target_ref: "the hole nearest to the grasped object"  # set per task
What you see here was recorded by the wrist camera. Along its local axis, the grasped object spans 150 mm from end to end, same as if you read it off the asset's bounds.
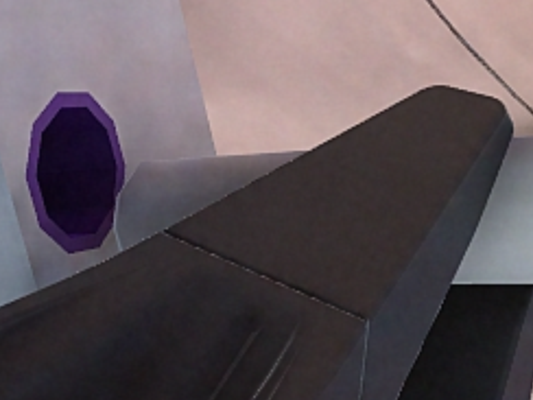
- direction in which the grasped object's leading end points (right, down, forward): [-0.87, 0.10, 0.48]
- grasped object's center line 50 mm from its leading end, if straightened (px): [504, 203]
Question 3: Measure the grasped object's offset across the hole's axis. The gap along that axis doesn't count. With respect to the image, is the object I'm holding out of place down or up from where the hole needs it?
down
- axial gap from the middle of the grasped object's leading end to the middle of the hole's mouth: 5.9 mm
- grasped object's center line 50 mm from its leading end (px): [502, 209]
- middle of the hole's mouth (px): [78, 171]
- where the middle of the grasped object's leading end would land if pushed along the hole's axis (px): [104, 223]
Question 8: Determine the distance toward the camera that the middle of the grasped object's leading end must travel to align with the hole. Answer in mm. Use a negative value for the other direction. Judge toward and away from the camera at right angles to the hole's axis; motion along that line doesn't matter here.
+5.4
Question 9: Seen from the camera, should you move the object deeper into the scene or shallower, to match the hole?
Shallower
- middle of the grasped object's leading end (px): [140, 221]
